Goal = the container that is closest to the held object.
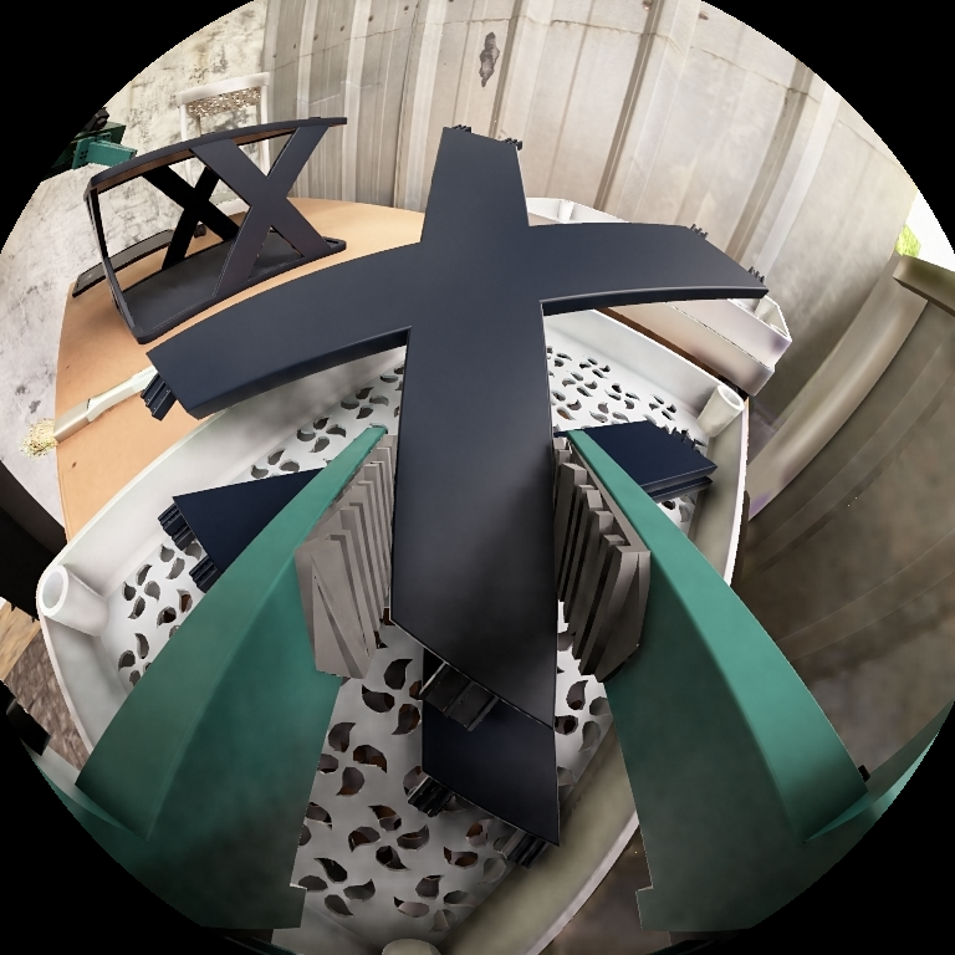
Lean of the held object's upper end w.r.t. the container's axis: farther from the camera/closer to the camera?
closer
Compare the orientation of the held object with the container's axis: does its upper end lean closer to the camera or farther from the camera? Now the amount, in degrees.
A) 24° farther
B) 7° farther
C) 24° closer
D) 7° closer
C
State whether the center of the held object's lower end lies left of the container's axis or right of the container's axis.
left
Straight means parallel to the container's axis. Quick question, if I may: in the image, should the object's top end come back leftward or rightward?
It should come back 3° rightward.
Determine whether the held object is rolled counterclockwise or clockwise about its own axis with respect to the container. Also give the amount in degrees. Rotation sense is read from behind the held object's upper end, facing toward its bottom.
0°
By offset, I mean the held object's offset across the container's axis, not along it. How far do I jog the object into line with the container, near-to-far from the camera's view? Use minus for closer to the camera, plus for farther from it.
-28 mm
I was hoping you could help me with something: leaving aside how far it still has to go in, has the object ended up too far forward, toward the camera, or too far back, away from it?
back
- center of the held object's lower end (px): (475,285)
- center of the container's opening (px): (480,464)
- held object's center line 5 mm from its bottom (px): (475,273)
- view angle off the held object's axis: 44°
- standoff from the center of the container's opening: 42 mm
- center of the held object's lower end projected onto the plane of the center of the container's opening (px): (459,398)
